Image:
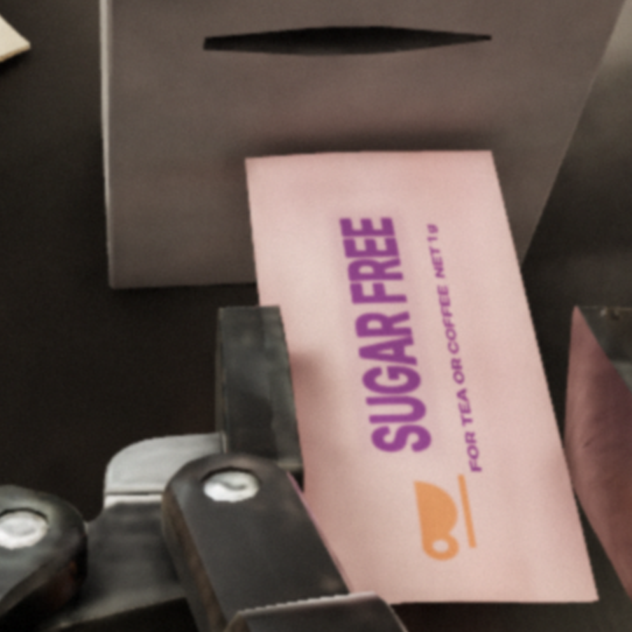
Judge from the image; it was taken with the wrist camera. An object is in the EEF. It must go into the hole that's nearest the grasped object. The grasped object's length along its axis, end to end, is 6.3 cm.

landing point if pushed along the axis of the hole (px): (366, 140)
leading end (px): (368, 152)
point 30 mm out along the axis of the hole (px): (389, 235)
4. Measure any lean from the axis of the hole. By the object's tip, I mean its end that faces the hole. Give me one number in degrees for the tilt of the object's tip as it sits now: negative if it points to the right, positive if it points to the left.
-1.9°
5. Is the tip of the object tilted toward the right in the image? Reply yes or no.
yes
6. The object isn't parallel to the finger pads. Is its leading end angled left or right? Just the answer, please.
left
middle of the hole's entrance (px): (348, 41)
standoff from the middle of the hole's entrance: 2.1 mm
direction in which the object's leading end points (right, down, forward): [-0.04, -0.74, 0.67]
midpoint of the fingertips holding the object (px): (416, 380)
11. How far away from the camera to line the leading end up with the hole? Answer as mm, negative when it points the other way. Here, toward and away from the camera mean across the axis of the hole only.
-22.3
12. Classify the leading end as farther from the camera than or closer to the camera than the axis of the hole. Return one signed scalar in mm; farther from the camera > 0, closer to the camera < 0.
22.3
